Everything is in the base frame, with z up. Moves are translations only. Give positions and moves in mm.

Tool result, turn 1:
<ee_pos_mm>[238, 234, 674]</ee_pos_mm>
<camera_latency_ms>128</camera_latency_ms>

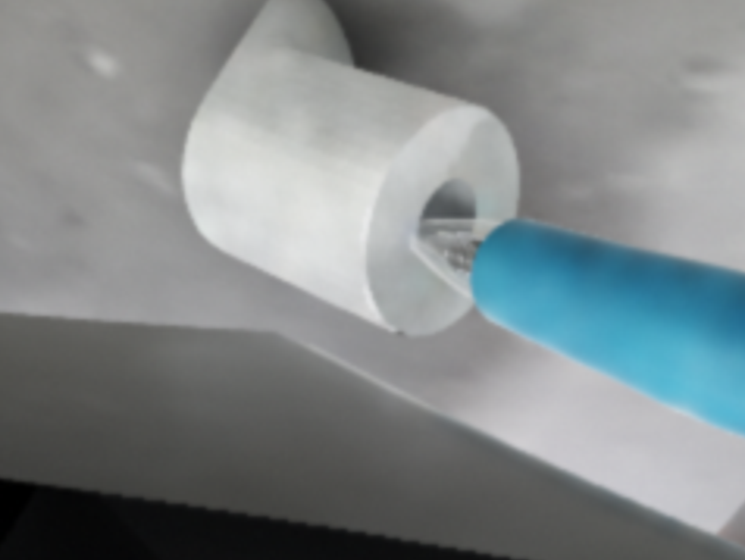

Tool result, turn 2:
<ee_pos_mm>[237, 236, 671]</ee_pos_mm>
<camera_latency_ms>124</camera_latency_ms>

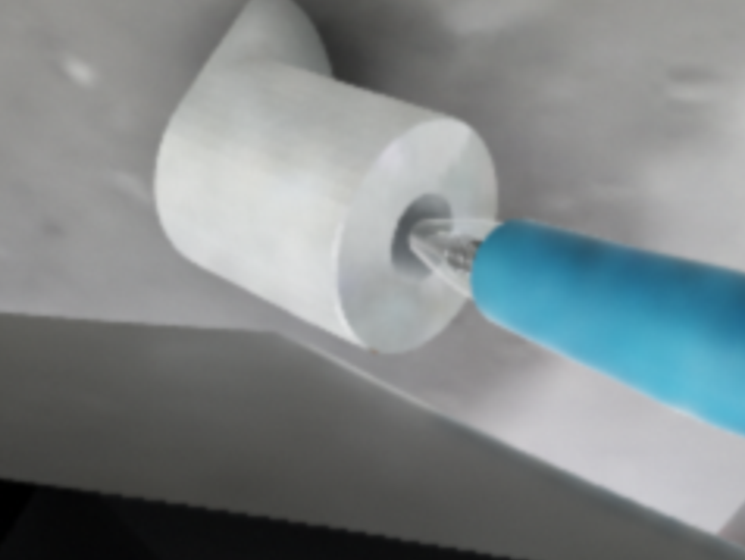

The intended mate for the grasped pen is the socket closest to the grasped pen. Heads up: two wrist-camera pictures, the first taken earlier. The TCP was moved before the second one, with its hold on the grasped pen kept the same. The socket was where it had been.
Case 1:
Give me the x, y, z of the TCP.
[237, 236, 671]
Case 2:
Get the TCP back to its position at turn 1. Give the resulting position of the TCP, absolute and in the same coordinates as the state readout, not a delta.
[238, 234, 674]
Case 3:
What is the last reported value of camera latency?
124 ms
